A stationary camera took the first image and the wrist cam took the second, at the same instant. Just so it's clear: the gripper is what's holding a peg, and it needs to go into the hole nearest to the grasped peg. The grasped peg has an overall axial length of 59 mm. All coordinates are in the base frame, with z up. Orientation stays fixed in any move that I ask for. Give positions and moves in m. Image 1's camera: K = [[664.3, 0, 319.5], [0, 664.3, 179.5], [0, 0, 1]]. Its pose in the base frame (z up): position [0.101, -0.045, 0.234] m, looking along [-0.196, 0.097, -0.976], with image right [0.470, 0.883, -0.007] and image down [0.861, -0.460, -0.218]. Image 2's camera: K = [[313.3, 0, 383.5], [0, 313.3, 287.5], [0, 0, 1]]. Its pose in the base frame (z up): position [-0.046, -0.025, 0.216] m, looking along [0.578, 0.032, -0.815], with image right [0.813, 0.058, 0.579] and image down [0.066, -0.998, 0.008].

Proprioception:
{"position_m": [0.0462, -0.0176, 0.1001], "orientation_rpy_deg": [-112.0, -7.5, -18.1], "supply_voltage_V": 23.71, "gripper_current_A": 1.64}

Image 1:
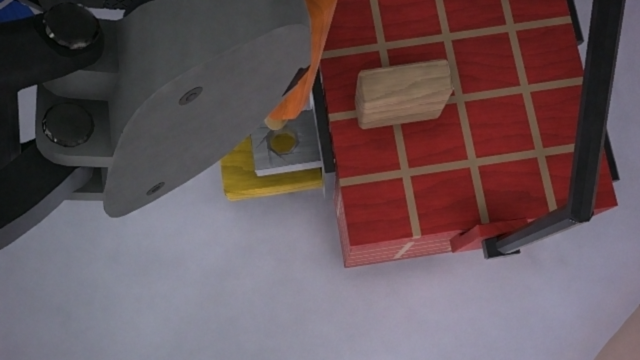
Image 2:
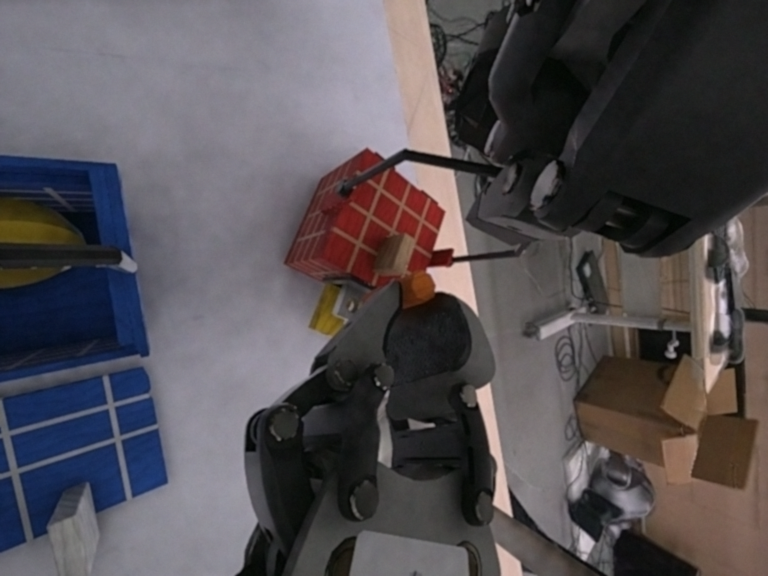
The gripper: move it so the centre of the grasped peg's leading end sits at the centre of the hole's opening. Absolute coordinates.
[0.0477, -0.0167, 0.0889]
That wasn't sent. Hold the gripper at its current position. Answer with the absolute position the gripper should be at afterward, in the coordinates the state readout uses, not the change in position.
[0.0462, -0.0176, 0.1001]
